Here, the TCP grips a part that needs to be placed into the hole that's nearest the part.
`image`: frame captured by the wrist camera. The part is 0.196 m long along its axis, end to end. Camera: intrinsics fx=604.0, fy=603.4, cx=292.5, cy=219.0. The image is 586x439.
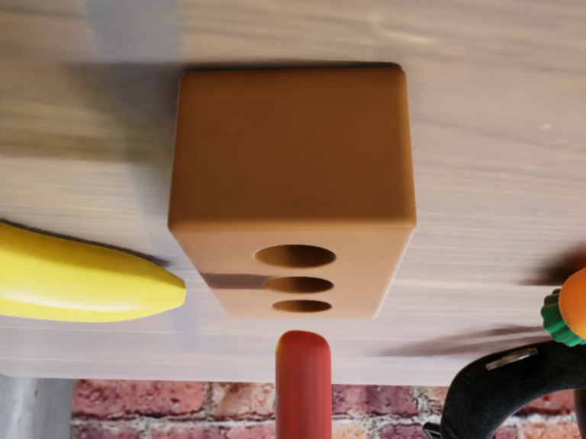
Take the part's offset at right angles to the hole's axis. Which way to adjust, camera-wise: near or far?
Far.
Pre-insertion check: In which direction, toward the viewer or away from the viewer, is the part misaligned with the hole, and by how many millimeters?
Toward the viewer, 3.3 mm
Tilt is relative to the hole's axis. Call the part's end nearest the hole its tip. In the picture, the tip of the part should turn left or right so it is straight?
left
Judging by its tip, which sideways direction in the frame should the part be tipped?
Left
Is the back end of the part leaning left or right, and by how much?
Left, 4°
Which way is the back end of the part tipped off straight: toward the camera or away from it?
The back end is tipped toward the camera.
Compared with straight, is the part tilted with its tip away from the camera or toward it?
It's tilted with its tip away from the camera.
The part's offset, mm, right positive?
1.3 mm
